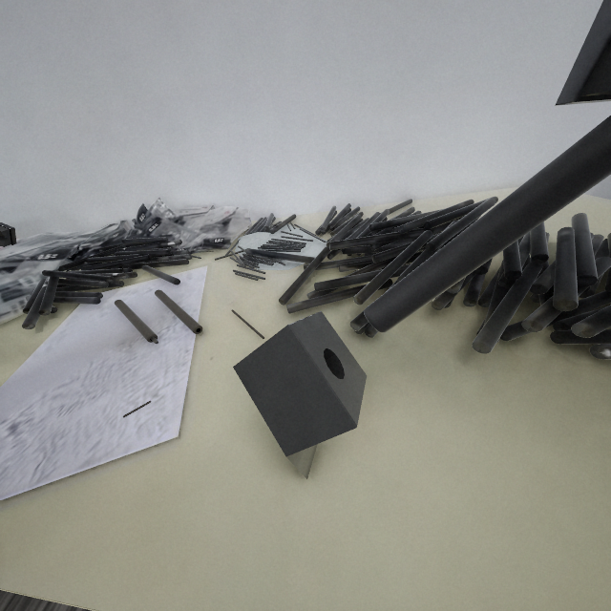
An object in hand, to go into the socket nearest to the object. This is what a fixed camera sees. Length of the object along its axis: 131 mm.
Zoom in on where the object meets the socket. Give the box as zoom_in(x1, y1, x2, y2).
zoom_in(280, 230, 480, 430)
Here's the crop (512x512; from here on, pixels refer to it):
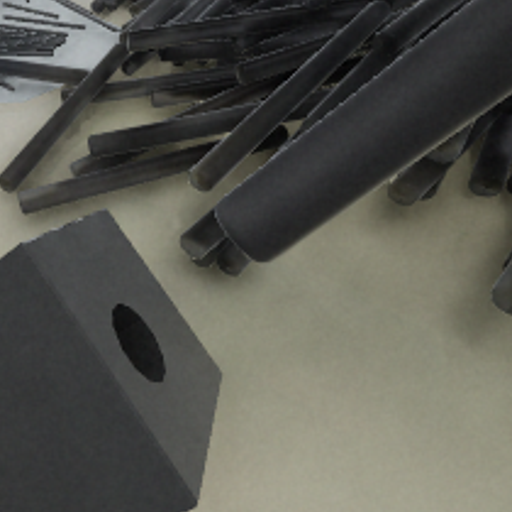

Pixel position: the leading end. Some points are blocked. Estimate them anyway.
(234, 238)

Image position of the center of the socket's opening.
(139, 341)

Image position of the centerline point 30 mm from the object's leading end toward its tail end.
(434, 88)

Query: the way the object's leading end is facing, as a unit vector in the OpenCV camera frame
[-0.70, 0.64, 0.33]

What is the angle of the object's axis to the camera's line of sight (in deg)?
82°

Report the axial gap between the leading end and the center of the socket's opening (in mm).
21.8 mm

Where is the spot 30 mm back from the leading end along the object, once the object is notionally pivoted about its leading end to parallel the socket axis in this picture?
(449, 102)

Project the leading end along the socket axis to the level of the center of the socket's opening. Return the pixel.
(116, 313)

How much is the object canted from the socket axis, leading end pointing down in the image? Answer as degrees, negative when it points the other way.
+4

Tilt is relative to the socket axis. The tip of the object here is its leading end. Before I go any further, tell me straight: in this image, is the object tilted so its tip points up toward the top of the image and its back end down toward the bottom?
No

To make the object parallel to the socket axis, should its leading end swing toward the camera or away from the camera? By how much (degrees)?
away, 1°

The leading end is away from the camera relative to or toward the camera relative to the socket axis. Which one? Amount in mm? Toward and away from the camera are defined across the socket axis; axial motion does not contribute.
toward, 2.1 mm

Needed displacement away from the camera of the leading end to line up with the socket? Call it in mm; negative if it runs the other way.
+2.1

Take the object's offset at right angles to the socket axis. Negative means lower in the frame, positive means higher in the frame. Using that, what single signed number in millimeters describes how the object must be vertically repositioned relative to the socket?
-5.5 mm

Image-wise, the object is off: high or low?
High
